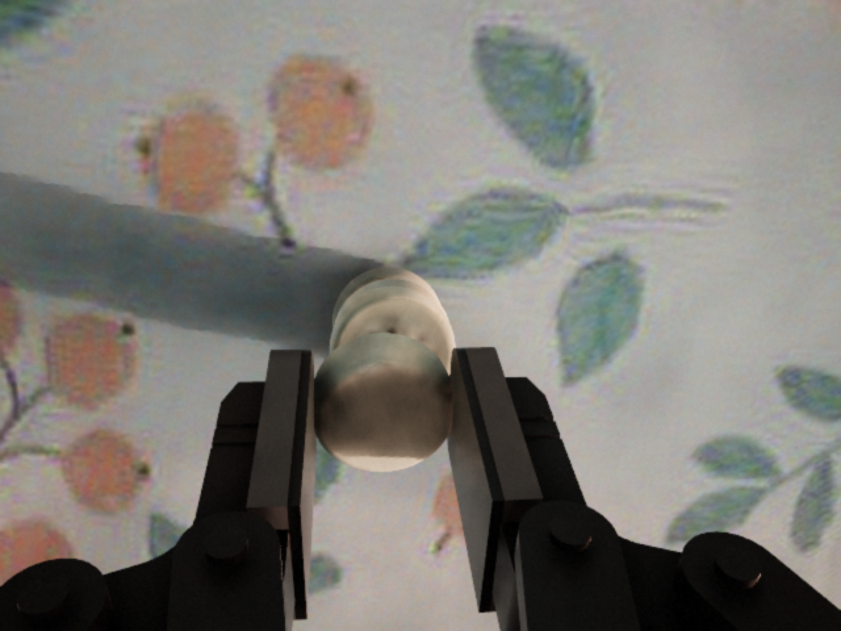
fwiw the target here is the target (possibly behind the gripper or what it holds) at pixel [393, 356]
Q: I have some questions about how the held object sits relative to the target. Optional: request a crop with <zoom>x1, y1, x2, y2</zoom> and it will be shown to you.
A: <zoom>240, 220, 470, 450</zoom>
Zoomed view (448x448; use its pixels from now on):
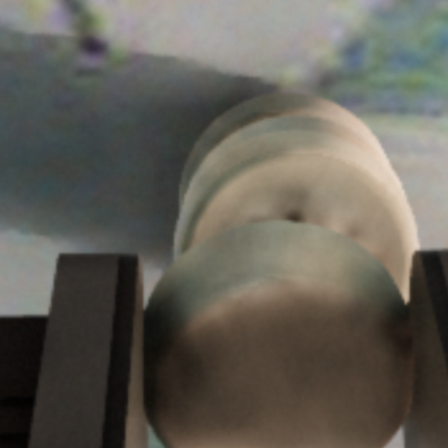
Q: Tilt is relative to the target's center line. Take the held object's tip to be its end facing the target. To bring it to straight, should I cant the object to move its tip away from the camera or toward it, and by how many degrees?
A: Tip away from the camera, 19°
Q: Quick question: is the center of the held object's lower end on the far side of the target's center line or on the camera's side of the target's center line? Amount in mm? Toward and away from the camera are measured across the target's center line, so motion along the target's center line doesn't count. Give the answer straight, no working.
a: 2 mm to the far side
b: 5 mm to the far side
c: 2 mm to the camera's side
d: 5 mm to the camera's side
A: a
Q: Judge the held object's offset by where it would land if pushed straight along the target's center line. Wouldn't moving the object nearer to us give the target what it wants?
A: Yes
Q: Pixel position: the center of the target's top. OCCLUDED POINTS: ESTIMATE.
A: (297, 266)
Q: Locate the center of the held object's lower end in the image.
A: (274, 323)
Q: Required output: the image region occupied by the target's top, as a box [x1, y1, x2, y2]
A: [177, 148, 416, 379]
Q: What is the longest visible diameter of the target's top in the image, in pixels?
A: 241
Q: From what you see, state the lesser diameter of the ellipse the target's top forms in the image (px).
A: 230
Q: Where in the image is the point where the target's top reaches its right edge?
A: (418, 261)
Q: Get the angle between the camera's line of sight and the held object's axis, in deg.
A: 37
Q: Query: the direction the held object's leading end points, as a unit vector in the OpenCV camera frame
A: [-0.09, -0.53, 0.84]
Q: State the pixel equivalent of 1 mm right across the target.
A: 10.1
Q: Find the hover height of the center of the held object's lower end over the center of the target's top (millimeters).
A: 11
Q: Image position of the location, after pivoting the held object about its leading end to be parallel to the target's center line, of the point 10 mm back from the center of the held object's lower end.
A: (274, 361)
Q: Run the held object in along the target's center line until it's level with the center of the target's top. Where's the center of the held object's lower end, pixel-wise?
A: (273, 287)
